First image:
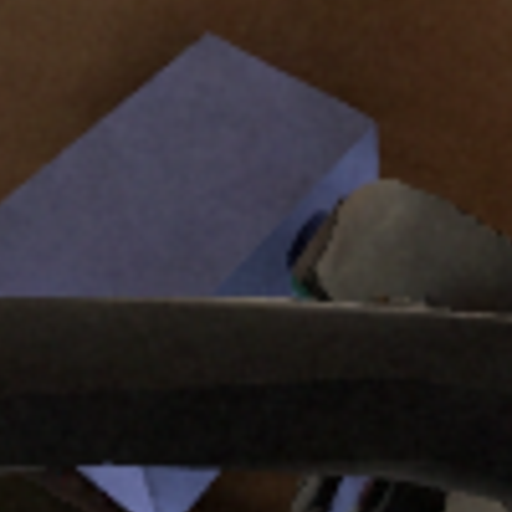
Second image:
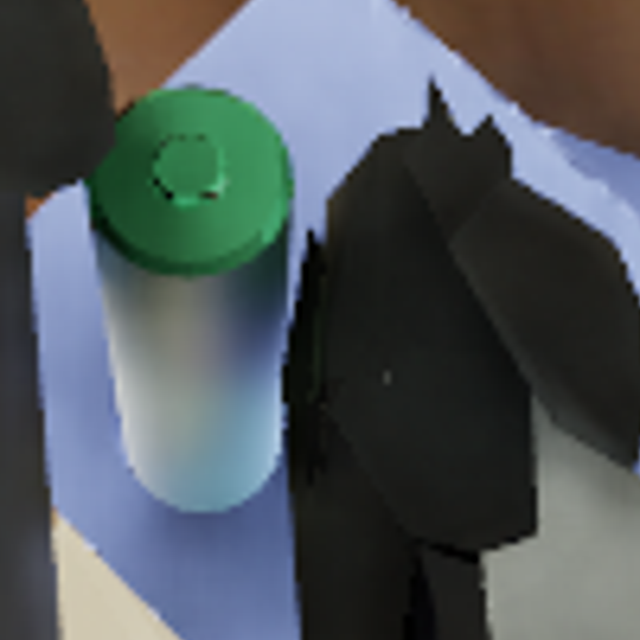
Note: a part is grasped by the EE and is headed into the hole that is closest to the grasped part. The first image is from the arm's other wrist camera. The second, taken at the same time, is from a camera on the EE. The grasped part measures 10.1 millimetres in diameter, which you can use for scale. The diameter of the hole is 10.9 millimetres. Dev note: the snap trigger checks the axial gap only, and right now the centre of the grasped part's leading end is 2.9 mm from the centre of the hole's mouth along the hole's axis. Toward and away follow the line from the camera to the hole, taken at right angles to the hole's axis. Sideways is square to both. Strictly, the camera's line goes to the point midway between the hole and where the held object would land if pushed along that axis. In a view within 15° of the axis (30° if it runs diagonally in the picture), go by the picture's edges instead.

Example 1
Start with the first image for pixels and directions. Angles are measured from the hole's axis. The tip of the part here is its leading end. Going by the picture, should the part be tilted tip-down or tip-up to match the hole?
tip-down
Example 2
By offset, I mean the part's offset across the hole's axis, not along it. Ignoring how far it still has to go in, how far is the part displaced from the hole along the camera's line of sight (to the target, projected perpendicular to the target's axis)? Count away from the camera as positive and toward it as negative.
-2.1 mm
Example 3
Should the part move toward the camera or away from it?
away
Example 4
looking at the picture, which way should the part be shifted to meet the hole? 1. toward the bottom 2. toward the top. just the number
2
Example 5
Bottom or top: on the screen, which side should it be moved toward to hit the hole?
top
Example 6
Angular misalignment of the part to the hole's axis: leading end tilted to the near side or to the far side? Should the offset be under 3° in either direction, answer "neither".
near side
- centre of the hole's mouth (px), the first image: (309, 242)
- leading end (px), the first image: (310, 262)
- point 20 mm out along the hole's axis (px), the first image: (413, 304)
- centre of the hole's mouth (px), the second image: (187, 410)
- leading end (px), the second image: (202, 439)
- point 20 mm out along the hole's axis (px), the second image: (109, 332)
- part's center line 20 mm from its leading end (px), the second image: (197, 339)
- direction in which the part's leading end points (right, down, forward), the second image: [0.02, 0.43, 0.90]
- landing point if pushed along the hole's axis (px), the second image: (212, 449)
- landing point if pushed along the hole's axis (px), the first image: (296, 253)
